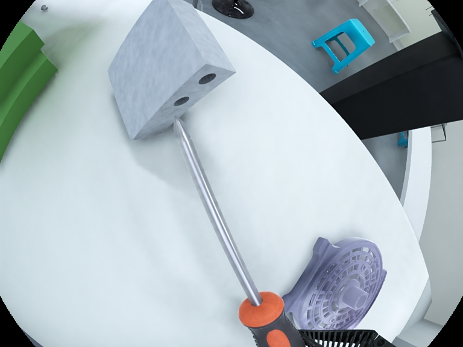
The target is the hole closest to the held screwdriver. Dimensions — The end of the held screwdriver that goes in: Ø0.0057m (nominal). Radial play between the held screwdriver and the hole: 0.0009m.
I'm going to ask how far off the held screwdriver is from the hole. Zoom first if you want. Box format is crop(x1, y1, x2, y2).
crop(120, 60, 230, 170)
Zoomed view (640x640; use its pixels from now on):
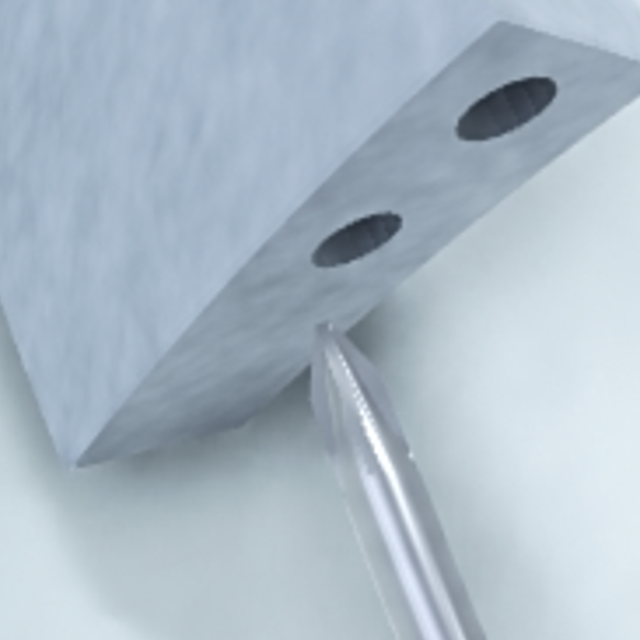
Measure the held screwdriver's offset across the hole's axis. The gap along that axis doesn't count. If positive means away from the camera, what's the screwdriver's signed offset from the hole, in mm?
-2.8 mm
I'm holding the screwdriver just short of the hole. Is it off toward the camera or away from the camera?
It's off toward the camera.
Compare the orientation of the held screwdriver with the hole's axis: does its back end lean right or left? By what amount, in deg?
Left, 4.8°
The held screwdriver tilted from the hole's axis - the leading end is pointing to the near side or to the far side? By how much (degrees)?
Far side, 4.7°
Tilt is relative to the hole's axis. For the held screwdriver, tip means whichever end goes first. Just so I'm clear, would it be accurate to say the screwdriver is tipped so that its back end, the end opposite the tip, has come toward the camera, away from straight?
Yes
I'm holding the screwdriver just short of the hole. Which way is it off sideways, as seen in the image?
Left.
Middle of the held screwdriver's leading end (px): [323, 325]
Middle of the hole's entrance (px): [357, 240]
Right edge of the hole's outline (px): [402, 218]
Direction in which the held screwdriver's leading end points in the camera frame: [-0.38, -0.92, -0.01]
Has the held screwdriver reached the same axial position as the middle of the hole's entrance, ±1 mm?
No
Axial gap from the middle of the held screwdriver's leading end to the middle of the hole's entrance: 5.9 mm
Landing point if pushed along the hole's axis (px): [291, 257]
